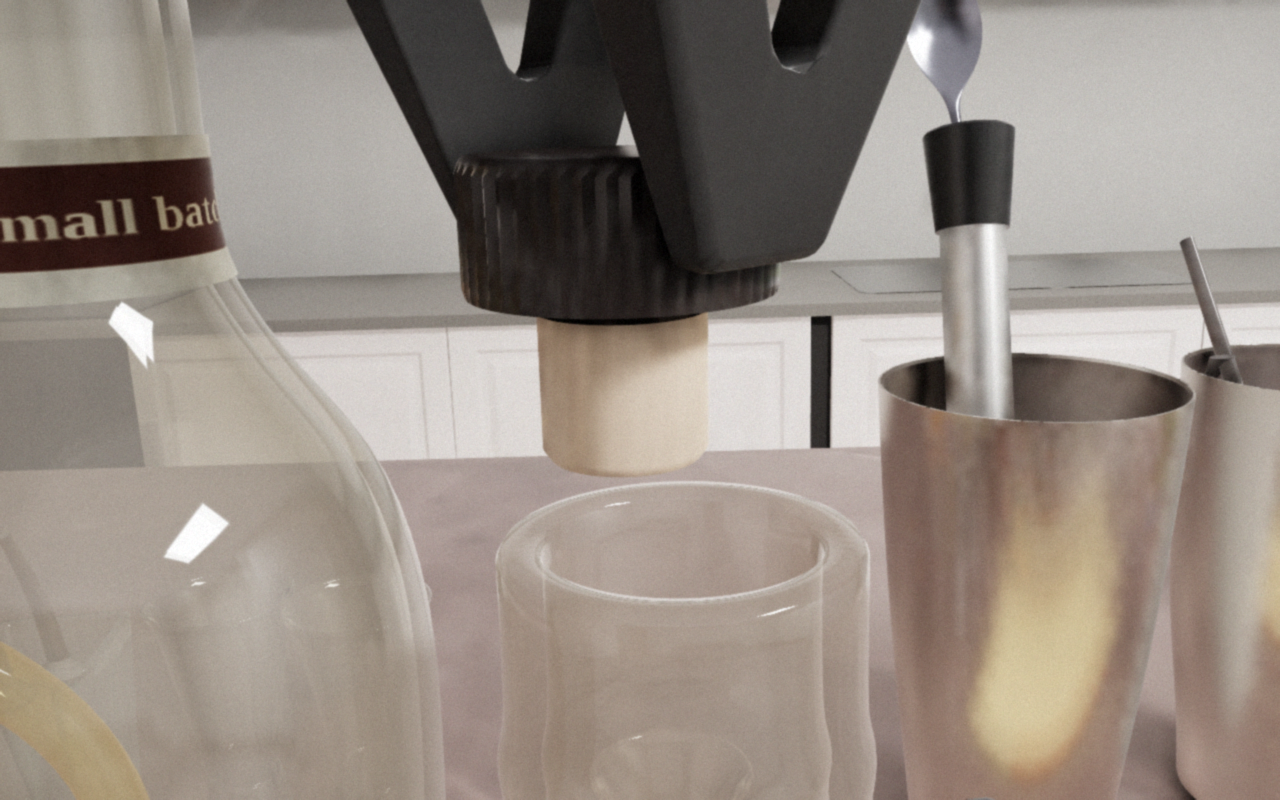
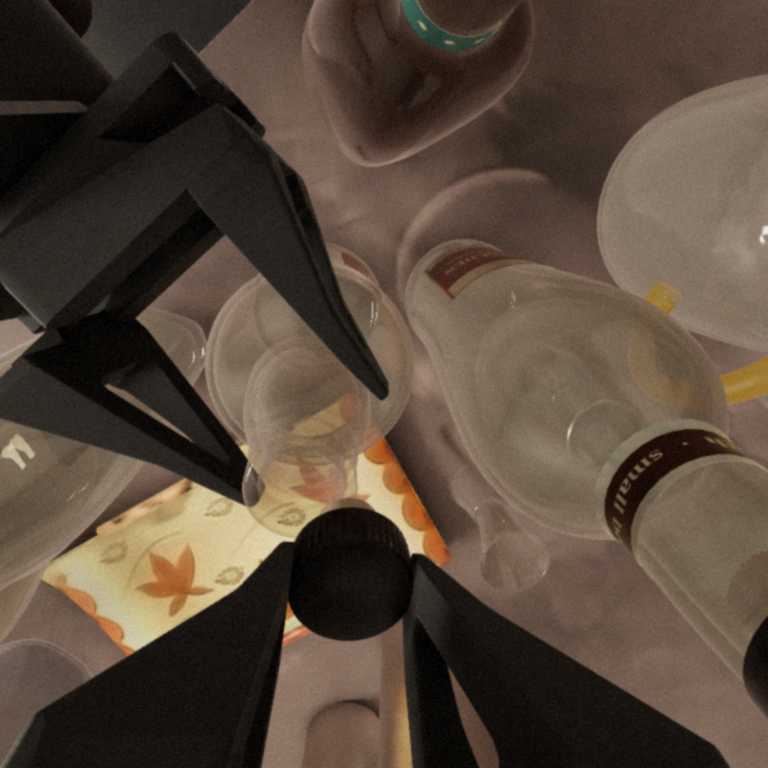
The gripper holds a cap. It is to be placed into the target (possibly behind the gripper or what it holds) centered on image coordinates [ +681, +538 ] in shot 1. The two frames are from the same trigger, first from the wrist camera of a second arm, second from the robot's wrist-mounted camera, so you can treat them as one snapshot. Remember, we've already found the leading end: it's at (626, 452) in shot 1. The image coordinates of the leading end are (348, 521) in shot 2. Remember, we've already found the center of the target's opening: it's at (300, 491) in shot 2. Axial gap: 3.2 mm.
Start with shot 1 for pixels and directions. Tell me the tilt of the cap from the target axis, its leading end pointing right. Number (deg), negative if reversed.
-0.4
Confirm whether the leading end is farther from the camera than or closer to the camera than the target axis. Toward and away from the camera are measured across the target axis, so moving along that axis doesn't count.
Farther
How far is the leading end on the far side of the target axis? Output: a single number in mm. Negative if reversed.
13.9
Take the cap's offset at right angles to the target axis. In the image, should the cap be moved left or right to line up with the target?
Right
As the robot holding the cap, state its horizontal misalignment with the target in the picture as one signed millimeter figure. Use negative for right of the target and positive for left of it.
+4.5 mm
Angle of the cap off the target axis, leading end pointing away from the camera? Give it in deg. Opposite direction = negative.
0.8
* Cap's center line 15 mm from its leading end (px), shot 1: (621, 292)
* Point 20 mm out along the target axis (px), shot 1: (675, 293)
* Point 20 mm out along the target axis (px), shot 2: (296, 537)
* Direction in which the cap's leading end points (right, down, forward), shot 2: [-0.08, -0.34, 0.94]
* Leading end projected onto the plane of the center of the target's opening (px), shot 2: (348, 514)
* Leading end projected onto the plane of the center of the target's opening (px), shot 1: (627, 485)
